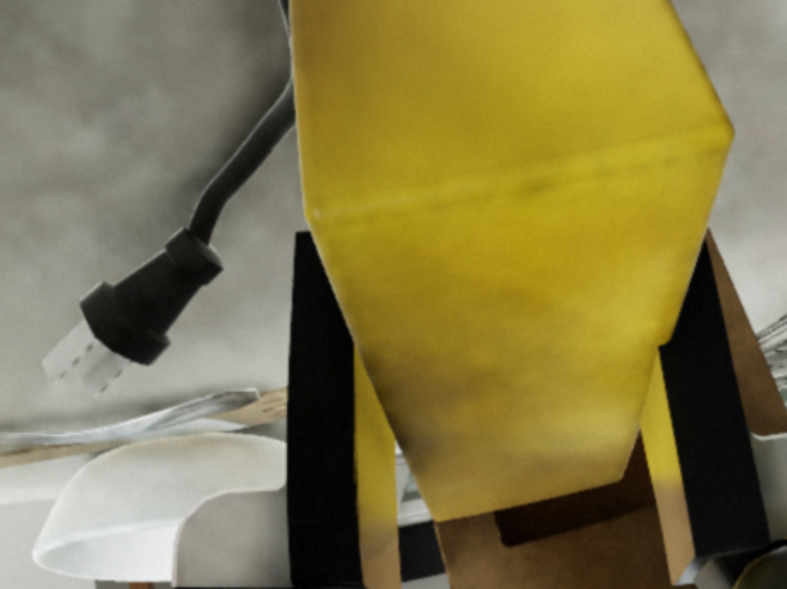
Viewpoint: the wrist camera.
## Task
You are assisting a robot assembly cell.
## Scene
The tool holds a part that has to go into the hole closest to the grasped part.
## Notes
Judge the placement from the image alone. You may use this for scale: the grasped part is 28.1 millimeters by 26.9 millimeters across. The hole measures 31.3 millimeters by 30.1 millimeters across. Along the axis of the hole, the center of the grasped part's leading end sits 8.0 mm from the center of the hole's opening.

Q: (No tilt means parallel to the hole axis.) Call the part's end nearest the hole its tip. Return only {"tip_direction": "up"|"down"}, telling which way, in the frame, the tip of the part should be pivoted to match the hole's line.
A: {"tip_direction": "up"}

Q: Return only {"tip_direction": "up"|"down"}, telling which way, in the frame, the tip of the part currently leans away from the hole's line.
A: {"tip_direction": "down"}

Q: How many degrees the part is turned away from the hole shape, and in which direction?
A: 2° clockwise

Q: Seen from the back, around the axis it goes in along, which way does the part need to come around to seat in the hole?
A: Counterclockwise

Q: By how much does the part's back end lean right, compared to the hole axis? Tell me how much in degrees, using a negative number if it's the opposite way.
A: 1

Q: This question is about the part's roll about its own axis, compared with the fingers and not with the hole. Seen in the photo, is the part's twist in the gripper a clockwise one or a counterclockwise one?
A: It's a counterclockwise twist.

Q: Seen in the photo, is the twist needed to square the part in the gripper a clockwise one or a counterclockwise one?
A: It's a clockwise twist.
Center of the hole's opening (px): (574, 433)
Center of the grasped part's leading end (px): (508, 421)
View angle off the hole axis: 14°
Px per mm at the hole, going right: 6.4
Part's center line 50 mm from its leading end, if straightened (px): (492, 293)
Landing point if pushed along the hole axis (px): (510, 433)
